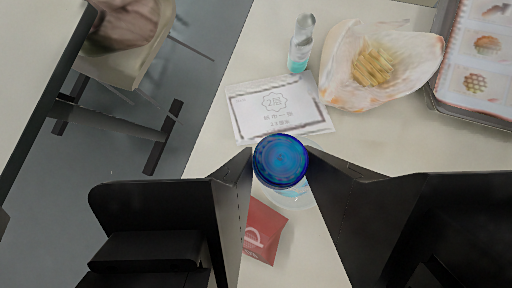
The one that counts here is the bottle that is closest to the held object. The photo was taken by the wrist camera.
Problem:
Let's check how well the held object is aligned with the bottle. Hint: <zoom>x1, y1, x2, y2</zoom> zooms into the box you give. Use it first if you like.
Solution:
<zoom>210, 100, 350, 240</zoom>
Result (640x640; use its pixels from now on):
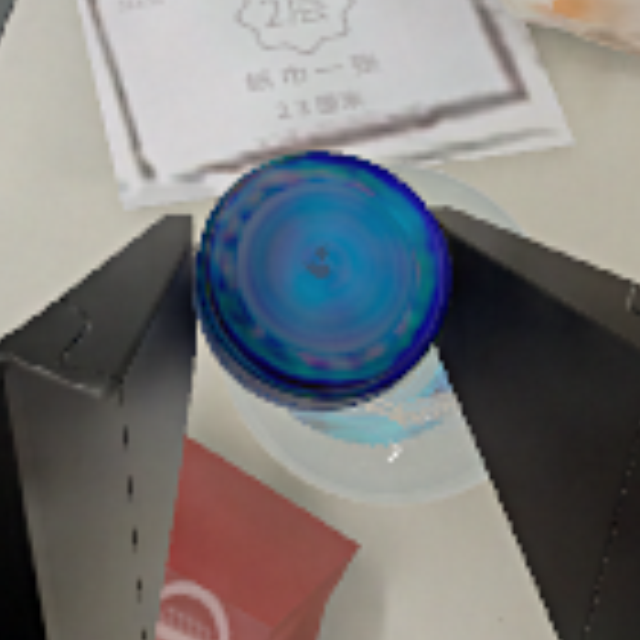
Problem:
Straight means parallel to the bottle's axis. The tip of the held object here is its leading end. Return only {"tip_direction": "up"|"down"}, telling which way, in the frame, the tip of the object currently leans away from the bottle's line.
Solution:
{"tip_direction": "down"}
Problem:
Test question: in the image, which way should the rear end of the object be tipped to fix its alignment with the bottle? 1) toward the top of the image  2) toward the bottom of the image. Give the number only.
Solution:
2
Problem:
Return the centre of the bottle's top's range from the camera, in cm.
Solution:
11.6 cm
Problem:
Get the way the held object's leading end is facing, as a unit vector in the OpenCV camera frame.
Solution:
[0.01, 0.34, 0.94]
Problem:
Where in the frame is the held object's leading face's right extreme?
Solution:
(425, 296)
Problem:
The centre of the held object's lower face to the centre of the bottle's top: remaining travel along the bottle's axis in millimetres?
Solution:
Can't tell exactly from nearly end-on: about 0 to 10 mm. A look from the side would help.
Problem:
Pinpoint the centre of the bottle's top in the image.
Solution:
(414, 330)
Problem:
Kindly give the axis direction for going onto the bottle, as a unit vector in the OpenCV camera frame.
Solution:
[0.12, 0.13, 0.98]
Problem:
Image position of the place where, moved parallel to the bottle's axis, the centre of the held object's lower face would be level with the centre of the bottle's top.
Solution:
(309, 294)
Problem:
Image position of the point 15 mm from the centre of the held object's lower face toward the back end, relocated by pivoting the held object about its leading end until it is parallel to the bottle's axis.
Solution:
(311, 292)
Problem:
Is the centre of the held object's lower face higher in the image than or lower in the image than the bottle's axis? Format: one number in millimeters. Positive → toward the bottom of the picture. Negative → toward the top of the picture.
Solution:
-5.3
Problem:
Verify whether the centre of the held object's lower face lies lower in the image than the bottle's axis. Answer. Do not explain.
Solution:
no
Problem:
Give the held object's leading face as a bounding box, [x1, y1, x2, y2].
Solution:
[195, 186, 425, 412]
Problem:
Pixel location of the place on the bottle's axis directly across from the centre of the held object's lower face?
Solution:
(420, 332)
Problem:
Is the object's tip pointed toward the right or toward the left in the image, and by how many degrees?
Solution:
Toward the left, 6.2°
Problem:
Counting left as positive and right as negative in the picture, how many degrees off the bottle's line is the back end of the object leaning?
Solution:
-6.2°
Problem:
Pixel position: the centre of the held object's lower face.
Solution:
(310, 293)
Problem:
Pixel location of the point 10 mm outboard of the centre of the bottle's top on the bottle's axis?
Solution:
(425, 333)
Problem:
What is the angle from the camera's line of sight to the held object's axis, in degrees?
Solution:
14.5°
